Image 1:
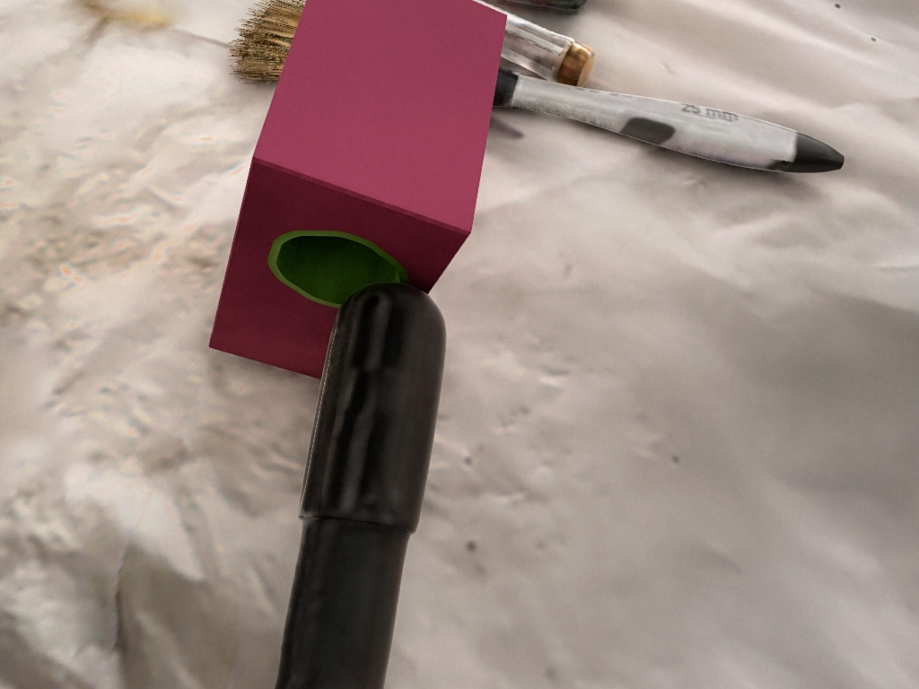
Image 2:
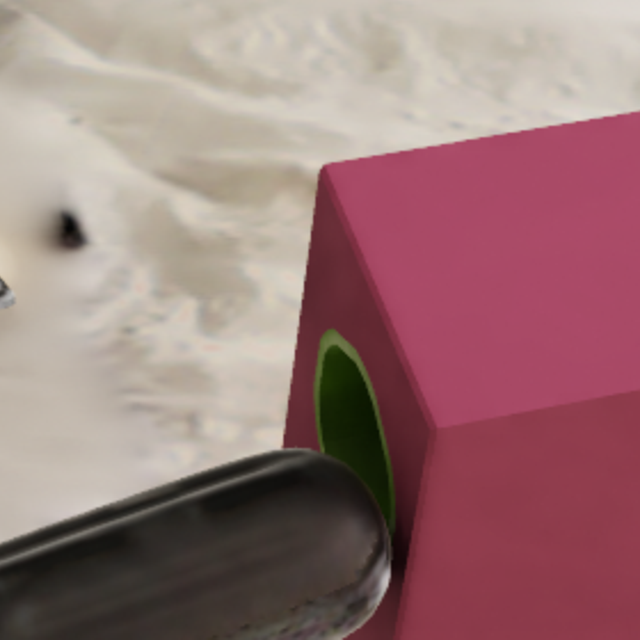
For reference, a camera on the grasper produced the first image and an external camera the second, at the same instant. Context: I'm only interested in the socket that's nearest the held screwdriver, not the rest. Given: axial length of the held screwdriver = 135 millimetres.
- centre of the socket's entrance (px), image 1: [338, 272]
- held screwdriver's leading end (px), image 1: [397, 290]
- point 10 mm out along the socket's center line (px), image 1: [325, 319]
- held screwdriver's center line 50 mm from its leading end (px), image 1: [352, 577]
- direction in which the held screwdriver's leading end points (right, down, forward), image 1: [0.12, -0.94, 0.33]
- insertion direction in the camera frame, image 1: [0.14, -0.87, 0.48]
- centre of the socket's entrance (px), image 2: [353, 452]
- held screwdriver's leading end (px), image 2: [376, 519]
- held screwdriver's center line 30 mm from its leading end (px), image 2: [94, 622]
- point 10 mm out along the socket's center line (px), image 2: [260, 470]
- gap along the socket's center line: 1 mm
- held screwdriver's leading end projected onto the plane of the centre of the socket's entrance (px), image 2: [389, 517]
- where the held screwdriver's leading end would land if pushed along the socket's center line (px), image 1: [398, 284]
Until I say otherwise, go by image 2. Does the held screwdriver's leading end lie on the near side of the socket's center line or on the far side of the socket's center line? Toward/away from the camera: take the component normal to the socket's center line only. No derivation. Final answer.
near side
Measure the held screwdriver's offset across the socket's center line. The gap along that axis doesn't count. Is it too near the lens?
Yes
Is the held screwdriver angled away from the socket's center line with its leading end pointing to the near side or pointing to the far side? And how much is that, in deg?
near side, 4 degrees
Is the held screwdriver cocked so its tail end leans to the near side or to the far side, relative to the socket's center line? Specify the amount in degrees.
far side, 4 degrees
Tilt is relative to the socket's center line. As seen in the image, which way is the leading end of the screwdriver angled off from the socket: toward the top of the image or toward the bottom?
top
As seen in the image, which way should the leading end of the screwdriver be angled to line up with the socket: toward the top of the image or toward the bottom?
bottom
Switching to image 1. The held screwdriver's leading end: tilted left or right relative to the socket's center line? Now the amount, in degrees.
left, 3 degrees
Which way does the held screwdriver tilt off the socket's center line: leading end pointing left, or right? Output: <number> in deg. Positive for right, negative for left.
-3
